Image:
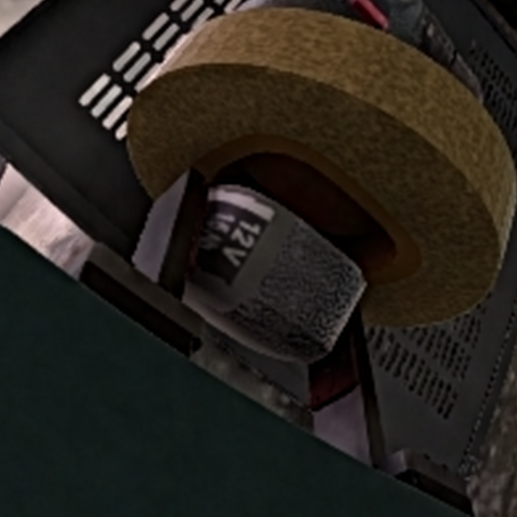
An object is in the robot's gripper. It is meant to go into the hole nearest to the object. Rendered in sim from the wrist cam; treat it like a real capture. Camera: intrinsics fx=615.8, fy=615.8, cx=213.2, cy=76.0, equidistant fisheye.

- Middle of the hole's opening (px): (297, 223)
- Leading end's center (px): (279, 237)
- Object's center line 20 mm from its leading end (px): (244, 293)
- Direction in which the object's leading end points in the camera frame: [0.53, -0.73, 0.43]
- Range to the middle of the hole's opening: 18.5 cm
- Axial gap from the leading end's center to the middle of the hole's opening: 5.1 mm
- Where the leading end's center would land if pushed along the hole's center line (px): (286, 224)
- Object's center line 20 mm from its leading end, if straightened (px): (249, 291)

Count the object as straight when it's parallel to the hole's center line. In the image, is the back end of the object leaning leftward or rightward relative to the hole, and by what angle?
Leftward, 3°

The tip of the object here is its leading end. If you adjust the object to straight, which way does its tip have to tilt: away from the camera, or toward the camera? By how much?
Away from the camera, 11 degrees

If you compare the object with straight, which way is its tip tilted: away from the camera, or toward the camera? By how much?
Toward the camera, 11 degrees

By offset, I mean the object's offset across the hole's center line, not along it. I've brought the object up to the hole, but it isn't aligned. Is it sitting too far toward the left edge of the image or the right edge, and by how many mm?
The left edge, 2.9 mm

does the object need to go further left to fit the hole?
no
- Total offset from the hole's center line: 4.5 mm
